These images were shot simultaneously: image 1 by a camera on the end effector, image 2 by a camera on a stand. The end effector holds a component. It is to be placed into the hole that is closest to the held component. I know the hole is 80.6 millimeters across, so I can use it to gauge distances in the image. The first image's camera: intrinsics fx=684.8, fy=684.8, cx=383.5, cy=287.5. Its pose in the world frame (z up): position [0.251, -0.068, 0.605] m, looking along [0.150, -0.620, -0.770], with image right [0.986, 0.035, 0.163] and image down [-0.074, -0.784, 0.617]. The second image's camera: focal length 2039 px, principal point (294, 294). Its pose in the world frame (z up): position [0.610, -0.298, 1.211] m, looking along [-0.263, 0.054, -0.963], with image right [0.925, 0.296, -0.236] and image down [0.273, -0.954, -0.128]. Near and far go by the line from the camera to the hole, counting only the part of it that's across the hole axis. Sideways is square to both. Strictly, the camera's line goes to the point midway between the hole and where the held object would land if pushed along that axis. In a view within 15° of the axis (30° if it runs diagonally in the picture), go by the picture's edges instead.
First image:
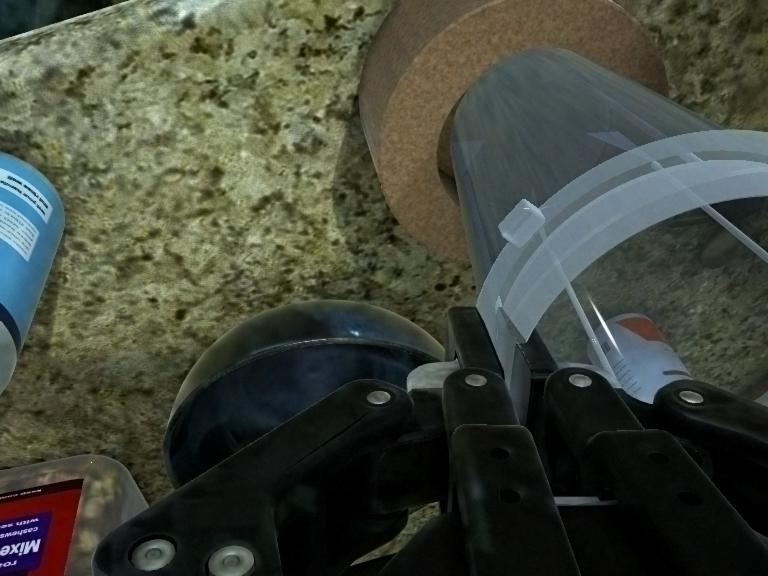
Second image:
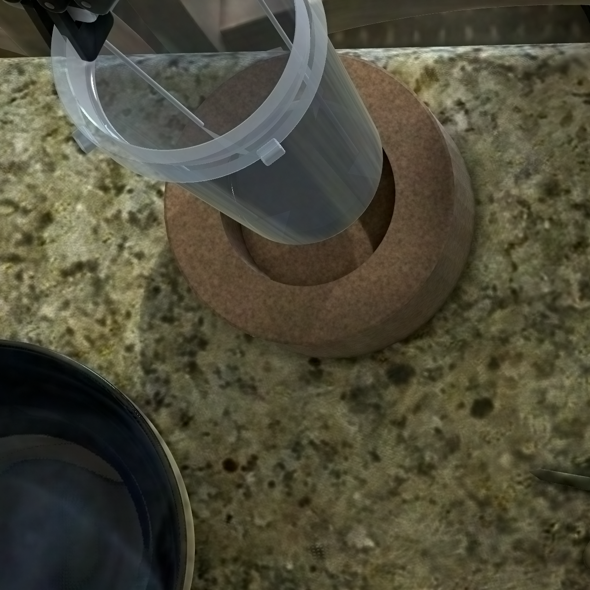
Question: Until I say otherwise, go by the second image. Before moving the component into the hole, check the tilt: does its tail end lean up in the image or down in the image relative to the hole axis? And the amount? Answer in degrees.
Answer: 7 deg up
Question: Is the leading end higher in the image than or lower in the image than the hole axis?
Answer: Higher
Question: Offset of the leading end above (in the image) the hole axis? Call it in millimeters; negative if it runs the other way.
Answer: 11.0
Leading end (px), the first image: (533, 133)
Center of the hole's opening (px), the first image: (524, 146)
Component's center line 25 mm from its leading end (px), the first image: (549, 155)
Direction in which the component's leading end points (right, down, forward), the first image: [-0.07, -0.54, 0.84]
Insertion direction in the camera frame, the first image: [-0.16, -0.62, 0.77]
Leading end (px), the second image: (305, 167)
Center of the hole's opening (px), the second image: (306, 196)
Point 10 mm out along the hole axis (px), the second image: (301, 192)
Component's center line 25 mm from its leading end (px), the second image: (288, 149)
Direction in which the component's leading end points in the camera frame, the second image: [0.30, 0.25, 0.92]
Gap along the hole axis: 10.3 mm
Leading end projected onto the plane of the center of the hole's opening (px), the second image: (310, 171)
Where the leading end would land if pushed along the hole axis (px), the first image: (525, 123)
